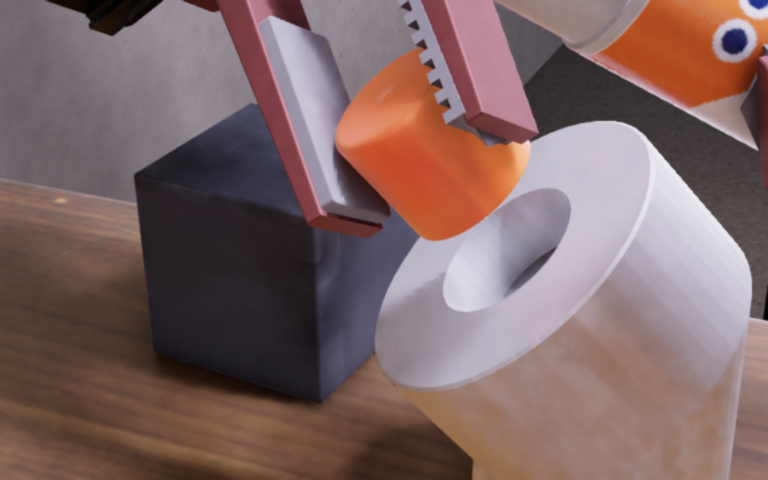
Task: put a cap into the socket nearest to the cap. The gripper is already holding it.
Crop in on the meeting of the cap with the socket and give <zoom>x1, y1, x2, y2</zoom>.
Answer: <zoom>290, 30, 690, 430</zoom>
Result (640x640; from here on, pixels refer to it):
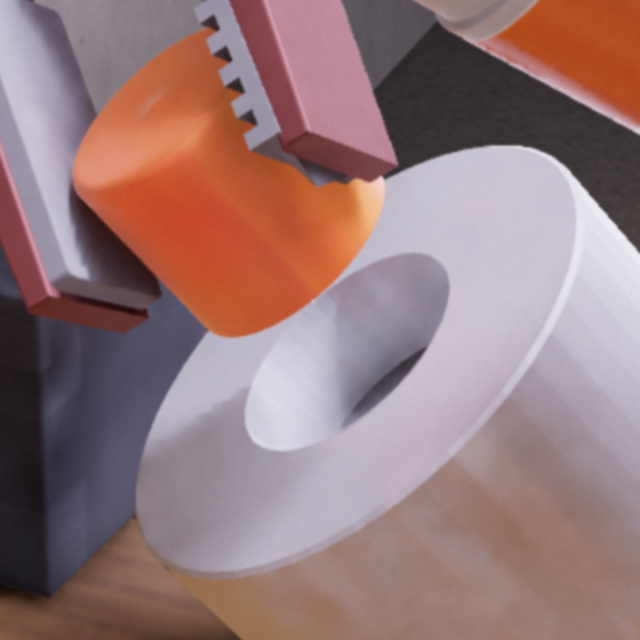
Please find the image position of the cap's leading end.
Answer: [291, 248]
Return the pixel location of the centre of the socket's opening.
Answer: [344, 349]
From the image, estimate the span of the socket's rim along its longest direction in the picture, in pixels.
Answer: 258
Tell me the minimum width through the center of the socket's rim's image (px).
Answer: 119
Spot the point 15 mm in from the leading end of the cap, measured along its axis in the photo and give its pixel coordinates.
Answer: [210, 163]
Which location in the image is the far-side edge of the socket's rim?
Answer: [306, 308]
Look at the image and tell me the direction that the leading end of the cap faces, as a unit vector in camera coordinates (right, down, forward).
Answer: [0.65, 0.64, 0.42]
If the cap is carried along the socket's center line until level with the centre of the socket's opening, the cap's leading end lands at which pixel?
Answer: [380, 342]
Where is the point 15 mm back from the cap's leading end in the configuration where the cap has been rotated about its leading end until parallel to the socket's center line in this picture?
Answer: [209, 162]
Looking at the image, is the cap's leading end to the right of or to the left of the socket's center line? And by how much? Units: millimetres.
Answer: 3.8 mm right
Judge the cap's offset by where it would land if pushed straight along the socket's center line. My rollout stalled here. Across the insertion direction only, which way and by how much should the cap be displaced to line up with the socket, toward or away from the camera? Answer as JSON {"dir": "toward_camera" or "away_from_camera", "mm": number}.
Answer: {"dir": "away_from_camera", "mm": 5.2}
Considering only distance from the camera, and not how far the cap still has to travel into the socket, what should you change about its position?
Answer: Move it farther from the camera
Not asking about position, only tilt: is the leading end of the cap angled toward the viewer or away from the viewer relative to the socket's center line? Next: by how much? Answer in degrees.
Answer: 1° away
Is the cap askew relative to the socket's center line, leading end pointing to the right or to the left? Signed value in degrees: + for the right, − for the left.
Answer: 0
